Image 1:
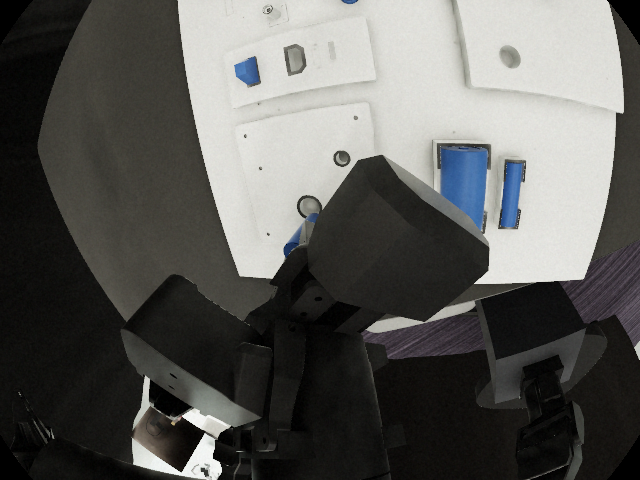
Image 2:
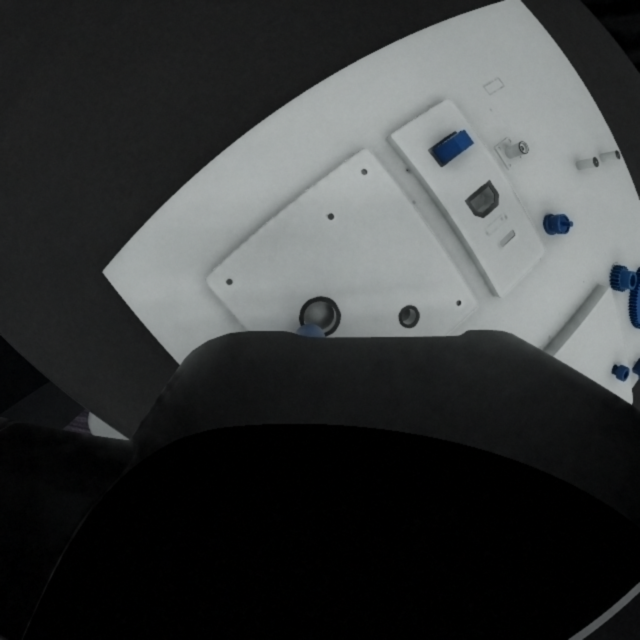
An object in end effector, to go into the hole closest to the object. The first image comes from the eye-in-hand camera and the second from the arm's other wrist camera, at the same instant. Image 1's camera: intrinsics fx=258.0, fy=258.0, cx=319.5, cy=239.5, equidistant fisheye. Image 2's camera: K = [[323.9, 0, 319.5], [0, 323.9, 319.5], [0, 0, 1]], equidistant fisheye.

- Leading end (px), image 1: [315, 221]
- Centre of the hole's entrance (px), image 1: [309, 207]
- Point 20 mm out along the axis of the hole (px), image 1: [301, 217]
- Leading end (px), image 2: [309, 338]
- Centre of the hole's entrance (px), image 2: [320, 317]
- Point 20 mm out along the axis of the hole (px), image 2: [324, 326]
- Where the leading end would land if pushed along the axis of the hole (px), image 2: [309, 337]
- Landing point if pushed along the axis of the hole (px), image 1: [316, 220]

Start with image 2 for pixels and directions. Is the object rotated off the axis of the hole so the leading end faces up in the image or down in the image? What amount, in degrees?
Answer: 0°

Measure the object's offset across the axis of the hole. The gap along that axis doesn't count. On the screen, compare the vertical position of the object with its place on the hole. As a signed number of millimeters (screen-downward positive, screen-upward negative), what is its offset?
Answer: +10.4 mm
